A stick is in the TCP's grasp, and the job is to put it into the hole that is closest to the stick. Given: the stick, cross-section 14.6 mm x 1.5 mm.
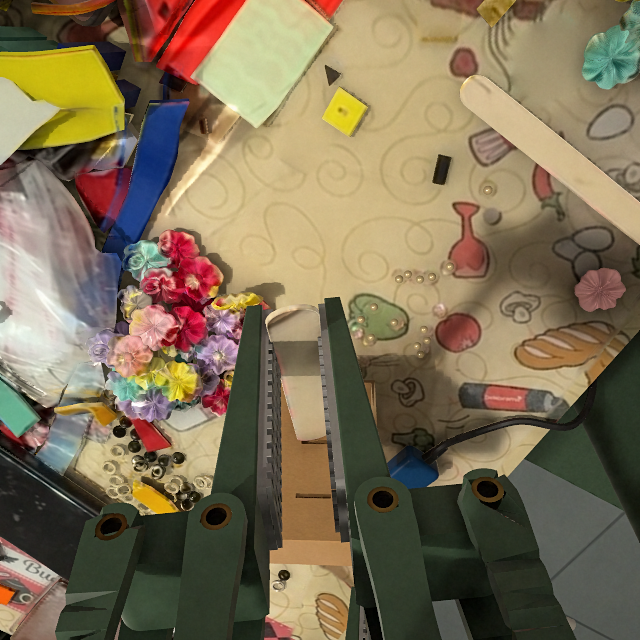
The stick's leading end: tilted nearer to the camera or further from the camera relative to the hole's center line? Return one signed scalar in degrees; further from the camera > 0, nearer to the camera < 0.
19

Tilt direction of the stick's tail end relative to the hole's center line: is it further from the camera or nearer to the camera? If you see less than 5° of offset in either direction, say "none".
Nearer

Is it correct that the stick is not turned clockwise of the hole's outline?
Yes

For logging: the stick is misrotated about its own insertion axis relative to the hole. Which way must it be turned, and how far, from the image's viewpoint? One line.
clockwise 15 degrees

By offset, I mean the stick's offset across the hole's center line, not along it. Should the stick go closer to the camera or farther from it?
Closer

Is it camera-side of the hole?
No.

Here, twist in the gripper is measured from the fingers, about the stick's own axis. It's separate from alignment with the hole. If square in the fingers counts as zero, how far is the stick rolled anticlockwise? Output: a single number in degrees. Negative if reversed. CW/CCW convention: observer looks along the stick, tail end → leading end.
7

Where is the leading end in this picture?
x=313, y=438

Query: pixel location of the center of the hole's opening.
x=317, y=442

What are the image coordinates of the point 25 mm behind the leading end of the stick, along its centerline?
x=311, y=423

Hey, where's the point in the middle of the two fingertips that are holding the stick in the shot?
x=297, y=339

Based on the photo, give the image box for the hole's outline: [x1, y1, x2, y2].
[301, 439, 334, 444]

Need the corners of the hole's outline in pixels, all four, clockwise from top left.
x=301, y=439, x=334, y=440, x=334, y=444, x=301, y=444

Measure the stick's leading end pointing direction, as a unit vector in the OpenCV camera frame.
[0.03, 0.42, 0.91]

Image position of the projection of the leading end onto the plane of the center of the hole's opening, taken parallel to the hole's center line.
x=313, y=438
